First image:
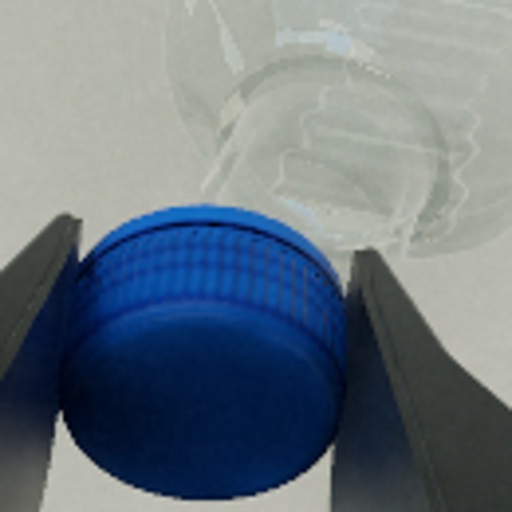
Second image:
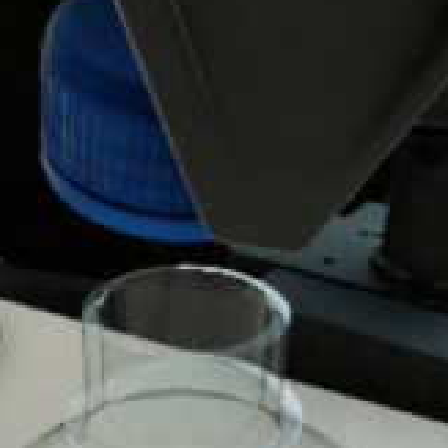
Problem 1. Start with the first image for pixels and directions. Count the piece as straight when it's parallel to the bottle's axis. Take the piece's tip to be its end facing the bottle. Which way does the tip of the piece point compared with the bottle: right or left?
Left
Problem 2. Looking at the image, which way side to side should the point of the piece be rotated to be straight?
Right
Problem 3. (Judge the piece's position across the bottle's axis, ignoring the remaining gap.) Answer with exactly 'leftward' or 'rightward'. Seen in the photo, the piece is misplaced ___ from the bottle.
leftward
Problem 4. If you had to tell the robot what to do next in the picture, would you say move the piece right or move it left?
I'd say move it right.
